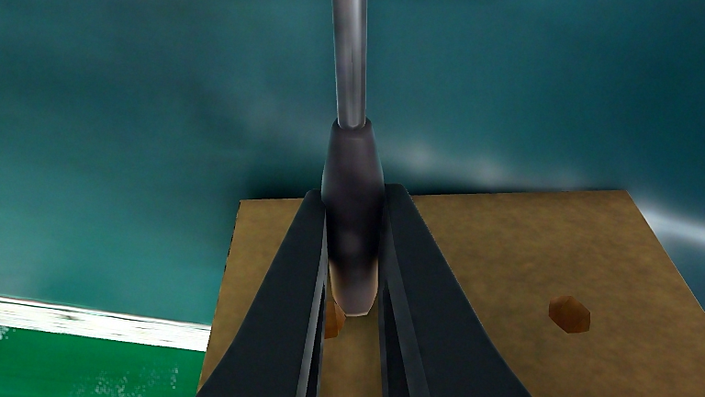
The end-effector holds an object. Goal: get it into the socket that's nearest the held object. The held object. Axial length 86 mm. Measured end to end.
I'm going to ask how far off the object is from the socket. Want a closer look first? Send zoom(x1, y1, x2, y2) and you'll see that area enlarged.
zoom(270, 200, 440, 370)
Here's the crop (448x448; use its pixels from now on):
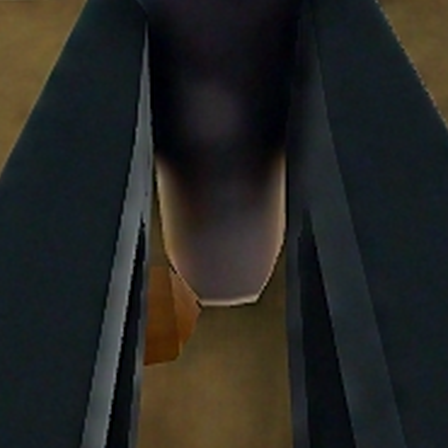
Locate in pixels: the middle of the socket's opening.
(144, 314)
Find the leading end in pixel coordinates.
(224, 265)
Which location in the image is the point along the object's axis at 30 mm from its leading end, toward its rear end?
(221, 65)
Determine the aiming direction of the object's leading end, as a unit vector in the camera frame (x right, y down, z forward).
[0.01, 0.65, 0.76]
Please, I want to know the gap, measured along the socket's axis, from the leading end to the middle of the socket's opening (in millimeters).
11.0 mm
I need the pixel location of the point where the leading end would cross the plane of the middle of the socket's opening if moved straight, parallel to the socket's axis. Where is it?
(226, 316)
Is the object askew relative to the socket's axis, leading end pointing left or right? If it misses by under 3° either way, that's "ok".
ok
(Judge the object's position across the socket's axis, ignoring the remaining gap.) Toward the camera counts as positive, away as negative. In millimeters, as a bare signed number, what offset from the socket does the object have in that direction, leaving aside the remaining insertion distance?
1.2
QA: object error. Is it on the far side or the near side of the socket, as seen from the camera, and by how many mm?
Near side, 1.2 mm
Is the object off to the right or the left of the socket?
It's off to the right.
